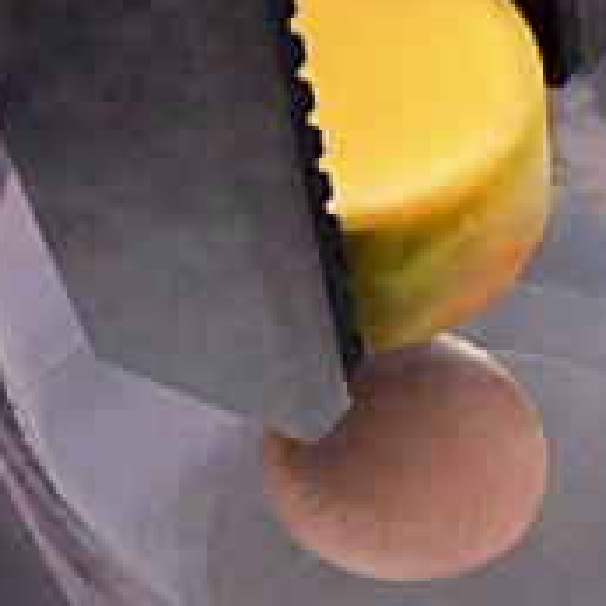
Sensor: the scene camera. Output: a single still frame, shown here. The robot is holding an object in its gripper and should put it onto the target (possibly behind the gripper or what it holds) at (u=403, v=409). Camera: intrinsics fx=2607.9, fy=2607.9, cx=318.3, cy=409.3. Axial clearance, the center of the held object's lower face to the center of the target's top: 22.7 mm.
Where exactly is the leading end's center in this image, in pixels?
[351, 202]
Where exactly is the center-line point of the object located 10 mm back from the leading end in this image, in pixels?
[343, 112]
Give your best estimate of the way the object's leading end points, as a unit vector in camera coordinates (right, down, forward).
[0.07, 0.62, 0.78]
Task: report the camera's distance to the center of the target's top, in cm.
22.2 cm
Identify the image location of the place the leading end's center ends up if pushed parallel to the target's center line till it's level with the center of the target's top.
[350, 376]
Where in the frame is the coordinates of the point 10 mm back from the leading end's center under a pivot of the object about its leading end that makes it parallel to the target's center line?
[352, 116]
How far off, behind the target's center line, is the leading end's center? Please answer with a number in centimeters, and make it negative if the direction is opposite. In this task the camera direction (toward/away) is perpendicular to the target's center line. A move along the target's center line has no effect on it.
+0.35
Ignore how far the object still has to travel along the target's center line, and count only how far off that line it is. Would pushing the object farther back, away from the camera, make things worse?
Yes
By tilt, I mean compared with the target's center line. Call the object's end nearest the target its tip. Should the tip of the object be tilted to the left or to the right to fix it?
The tip should be tilted to the left.
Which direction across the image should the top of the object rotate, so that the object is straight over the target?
Right
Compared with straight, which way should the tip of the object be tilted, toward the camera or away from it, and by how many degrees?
Away from the camera, 2.2°
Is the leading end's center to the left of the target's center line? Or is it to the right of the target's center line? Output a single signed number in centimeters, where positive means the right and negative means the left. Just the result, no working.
-0.46
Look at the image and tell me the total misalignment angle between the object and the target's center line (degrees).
4.6 degrees
